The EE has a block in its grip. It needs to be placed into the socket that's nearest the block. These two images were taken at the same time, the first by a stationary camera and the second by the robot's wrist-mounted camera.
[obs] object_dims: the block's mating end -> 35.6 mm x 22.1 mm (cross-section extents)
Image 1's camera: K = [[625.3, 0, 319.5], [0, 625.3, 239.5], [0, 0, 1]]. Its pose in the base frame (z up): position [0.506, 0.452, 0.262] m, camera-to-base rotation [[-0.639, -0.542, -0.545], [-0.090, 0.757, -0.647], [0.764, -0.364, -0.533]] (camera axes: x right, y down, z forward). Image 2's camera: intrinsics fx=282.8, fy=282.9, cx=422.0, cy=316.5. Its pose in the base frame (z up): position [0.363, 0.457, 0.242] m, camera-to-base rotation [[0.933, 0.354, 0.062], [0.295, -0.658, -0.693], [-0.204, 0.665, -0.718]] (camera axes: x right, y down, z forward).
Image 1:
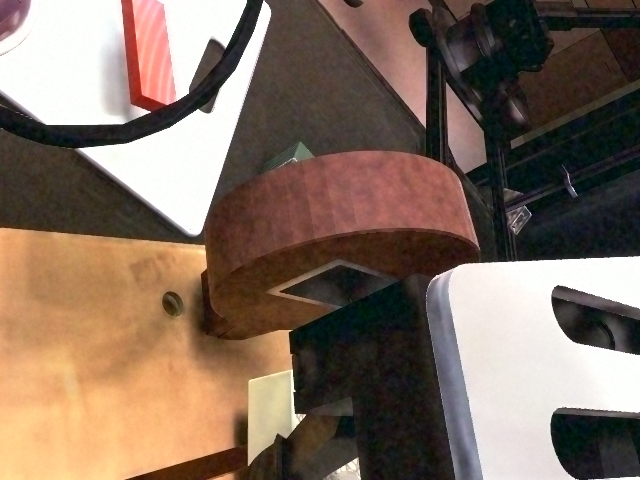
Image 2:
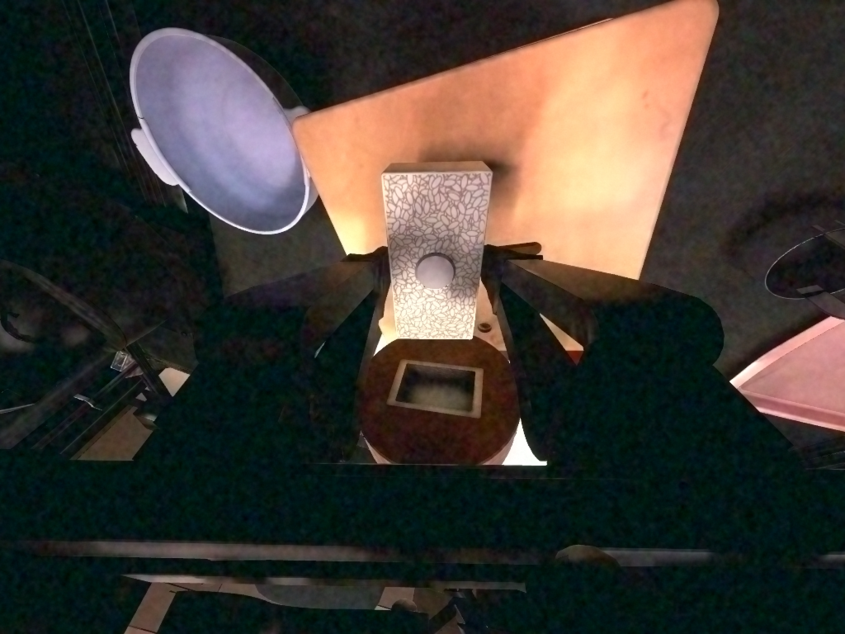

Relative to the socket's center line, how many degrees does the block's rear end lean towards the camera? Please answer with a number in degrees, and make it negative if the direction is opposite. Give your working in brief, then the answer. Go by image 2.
If it were straight, the block would be seen about 46° from end-on
It's seen about 53° from end-on
Its rear end leans 53 - 46 = 7° away from the camera, so its leading end points towards the camera
=> -7
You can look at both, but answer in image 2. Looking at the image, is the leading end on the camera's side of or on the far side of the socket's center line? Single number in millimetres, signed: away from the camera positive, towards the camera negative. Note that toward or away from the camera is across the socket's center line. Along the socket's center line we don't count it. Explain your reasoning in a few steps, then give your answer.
Image 2: leading end at [434, 325], socket at [436, 385]
Image 1: leading end at [315, 378], socket at [346, 289]
Let g be the gap along the axis, d the offset away from image 2's camera, and s the offset to the right in image 2
s ≈ 0.8 mm
In image 2 it looks 29.1 mm out along the axis: 0.56 g + 0.83 d = 29.1
In image 1 it looks 25.3 mm out along the axis: 0.95 g + 0.23 d - 0.22 s = 25.3
Solving: g = 21.9 mm, d = 20.3 mm
=> 20.3
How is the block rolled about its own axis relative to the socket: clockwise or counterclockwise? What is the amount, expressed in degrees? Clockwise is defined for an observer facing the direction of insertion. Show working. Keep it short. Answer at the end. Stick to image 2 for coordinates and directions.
Across its leading end, its midline runs from [398, 324] to [470, 325]
Matched to the socket, that would run from [399, 321] to [470, 329]
So it's rolled about 10° counterclockwise
=> 10° counterclockwise
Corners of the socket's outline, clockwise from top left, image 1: [277, 291], [340, 264], [410, 286], [352, 309]
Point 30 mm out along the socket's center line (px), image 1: [365, 388]
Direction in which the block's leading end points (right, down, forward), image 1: [-0.04, -0.93, 0.36]
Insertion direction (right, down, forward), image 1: [-0.15, -0.90, 0.40]
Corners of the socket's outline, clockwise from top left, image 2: [406, 363], [475, 371], [472, 412], [394, 401]
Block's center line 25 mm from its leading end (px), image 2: [434, 280]
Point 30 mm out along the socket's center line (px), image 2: [433, 344]
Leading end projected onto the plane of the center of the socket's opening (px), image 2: [436, 354]
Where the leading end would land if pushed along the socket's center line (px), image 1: [304, 311]
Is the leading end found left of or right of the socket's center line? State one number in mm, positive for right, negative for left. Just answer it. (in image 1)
-14.0
